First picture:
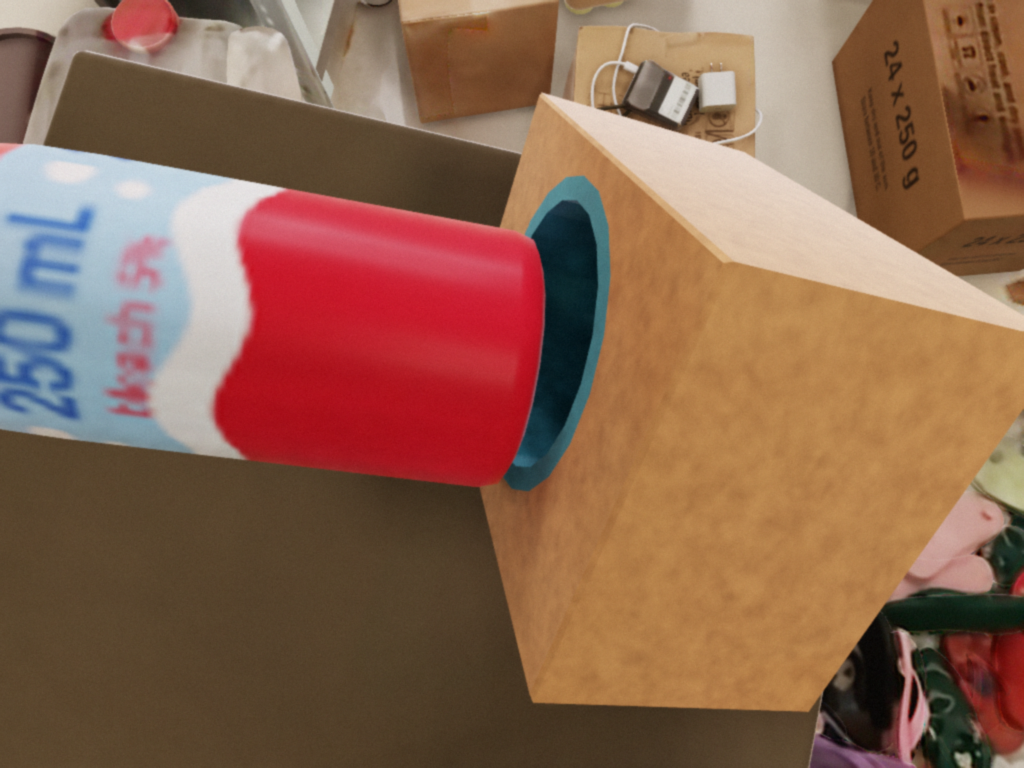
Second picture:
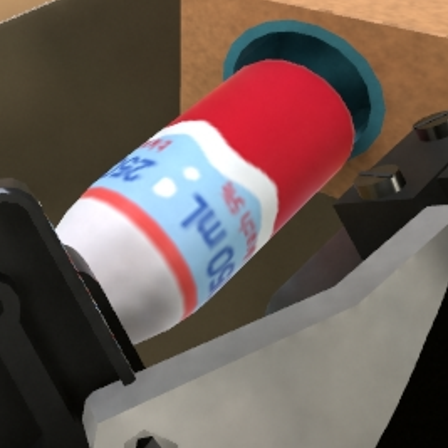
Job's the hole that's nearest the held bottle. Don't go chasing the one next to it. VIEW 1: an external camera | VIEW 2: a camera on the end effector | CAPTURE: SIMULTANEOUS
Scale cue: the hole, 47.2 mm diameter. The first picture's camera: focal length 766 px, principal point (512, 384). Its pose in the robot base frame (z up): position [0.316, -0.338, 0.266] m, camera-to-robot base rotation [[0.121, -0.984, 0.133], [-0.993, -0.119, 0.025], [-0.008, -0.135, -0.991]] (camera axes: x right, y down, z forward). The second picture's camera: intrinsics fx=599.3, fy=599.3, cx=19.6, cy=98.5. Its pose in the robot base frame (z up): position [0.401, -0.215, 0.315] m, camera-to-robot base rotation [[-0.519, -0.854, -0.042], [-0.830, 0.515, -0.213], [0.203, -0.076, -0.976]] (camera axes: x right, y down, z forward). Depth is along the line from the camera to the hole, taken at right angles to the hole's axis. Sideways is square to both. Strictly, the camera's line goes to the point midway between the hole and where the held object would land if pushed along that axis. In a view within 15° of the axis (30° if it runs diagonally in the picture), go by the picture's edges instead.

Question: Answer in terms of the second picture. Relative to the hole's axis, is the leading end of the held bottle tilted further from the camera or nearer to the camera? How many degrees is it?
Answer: nearer, 6°
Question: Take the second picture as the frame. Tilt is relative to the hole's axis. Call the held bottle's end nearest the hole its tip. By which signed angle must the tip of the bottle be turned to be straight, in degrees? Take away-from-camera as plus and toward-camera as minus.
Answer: +6°
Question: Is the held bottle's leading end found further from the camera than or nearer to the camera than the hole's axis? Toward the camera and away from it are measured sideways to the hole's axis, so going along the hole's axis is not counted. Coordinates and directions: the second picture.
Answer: further
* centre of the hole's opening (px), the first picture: (539, 333)
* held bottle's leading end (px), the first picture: (516, 362)
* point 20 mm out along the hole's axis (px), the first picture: (429, 312)
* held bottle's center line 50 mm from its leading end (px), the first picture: (225, 319)
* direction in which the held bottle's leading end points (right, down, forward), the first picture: [0.97, 0.14, 0.19]
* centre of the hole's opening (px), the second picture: (296, 94)
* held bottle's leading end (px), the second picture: (293, 113)
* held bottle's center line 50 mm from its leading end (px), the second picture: (201, 193)
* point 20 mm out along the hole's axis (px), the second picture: (267, 122)
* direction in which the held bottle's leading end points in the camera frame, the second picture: [0.76, -0.49, 0.42]
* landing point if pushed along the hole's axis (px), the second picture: (296, 110)
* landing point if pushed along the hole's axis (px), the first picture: (529, 365)
